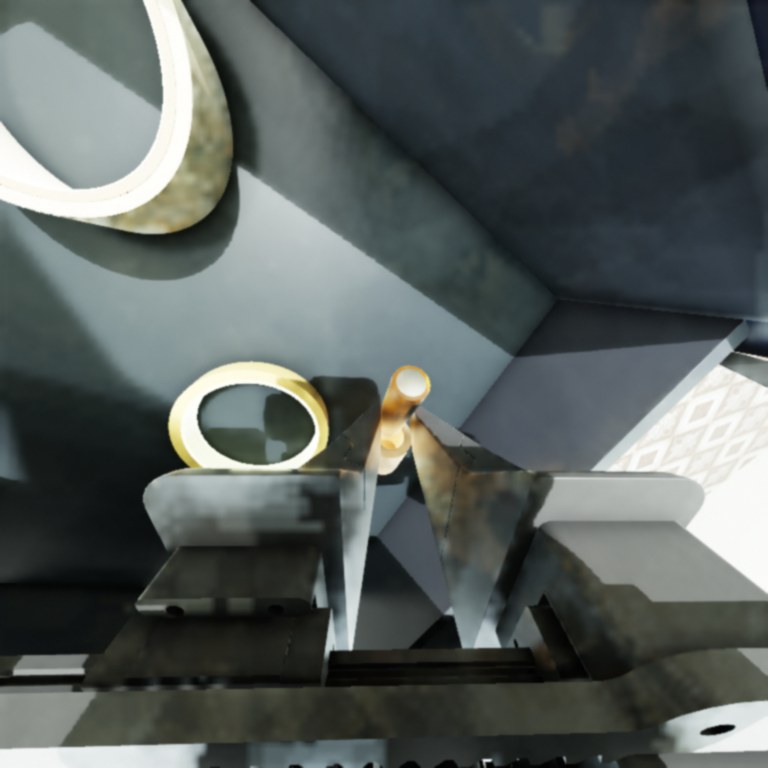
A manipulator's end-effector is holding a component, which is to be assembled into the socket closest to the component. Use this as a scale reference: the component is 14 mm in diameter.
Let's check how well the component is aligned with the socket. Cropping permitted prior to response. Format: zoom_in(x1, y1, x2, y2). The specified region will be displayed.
zoom_in(330, 360, 440, 470)
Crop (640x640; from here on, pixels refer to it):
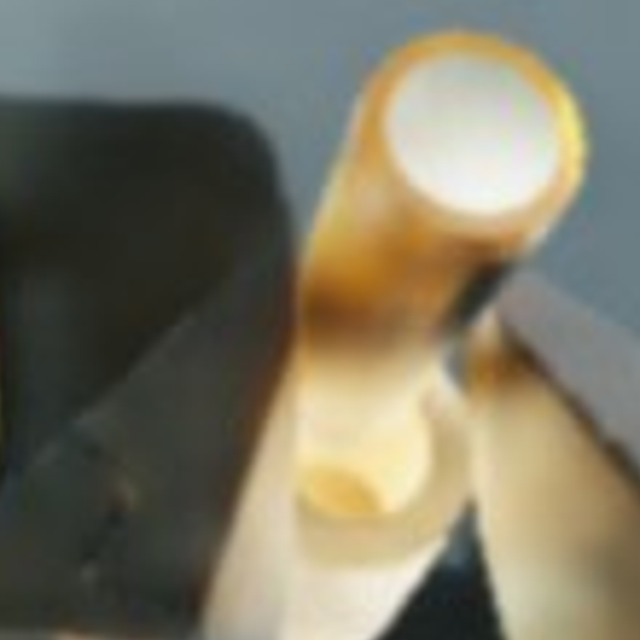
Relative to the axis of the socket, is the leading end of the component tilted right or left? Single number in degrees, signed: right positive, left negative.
-4
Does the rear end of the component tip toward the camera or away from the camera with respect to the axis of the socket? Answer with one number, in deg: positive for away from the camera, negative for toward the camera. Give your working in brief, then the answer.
Leading end at (340, 372)
50 mm back along its center line: (472, 132)
If it were straight, that would be at (434, 74)
The difference has a component of 40.3 px toward the camera
At about 13.52 px/mm, that's 40.3 / 13.52 = 3.0 mm
Its rear end leans asin(3.0 / 50) = 3° that way, so its leading end points away from the camera
Answer: -3
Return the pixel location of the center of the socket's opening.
(355, 443)
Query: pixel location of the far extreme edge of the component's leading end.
(364, 306)
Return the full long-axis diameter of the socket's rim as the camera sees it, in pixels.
154 px
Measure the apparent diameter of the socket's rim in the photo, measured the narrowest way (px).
145 px
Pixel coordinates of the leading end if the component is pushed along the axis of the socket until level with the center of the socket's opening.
(328, 410)
